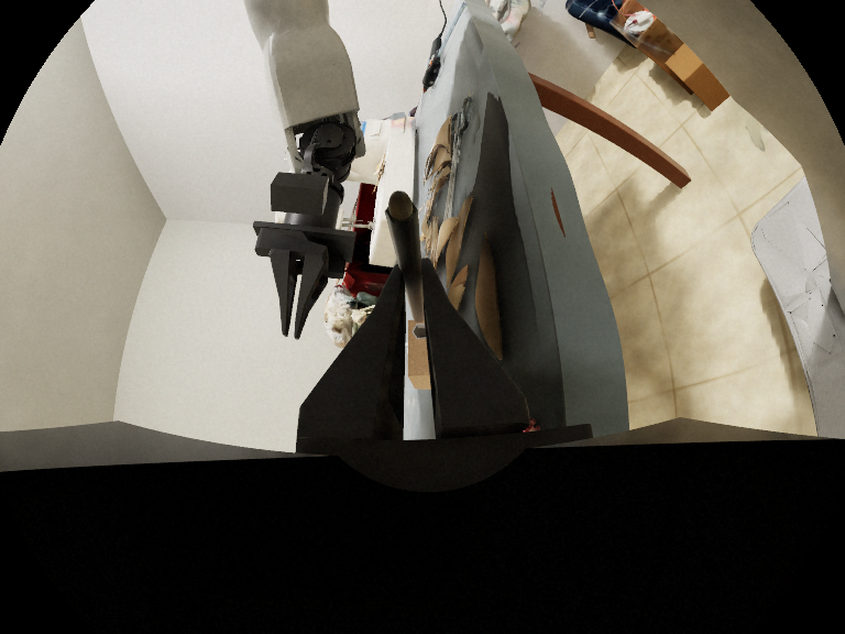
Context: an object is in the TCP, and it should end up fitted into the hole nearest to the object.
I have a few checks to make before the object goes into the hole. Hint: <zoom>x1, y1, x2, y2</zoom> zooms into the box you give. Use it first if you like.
<zoom>340, 260, 460, 380</zoom>
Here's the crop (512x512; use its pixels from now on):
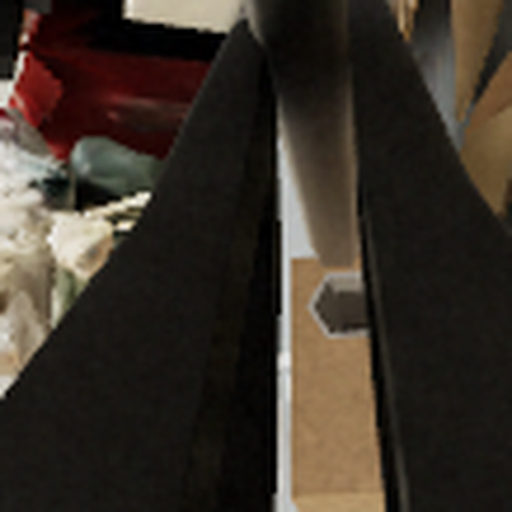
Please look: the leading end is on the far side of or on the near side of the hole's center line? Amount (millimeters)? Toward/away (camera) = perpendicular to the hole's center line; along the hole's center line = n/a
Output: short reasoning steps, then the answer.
Leading end at [336, 243], hole at [346, 304]
Gap along the axis ≈ 28.8 mm
Pushed straight in, it lands at [357, 321]
Its miss has a component of 19.7 px to the near side
Scale that way ≈ 5.03 px/mm
Offset = 19.7 / 5.03 = 3.9 mm
So: 3.9 mm to the near side
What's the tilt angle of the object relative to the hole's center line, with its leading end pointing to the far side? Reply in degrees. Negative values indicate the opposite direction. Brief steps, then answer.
If it were straight, the object would be seen about 30° from end-on
It's seen about 12° from end-on
Its rear end leans 30 - 12 = 18° to the near side, so its leading end points to the far side
So: 18
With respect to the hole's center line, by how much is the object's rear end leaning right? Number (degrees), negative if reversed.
1
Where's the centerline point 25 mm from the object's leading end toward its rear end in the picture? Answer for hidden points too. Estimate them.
[330, 205]
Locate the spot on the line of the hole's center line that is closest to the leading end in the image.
[324, 224]
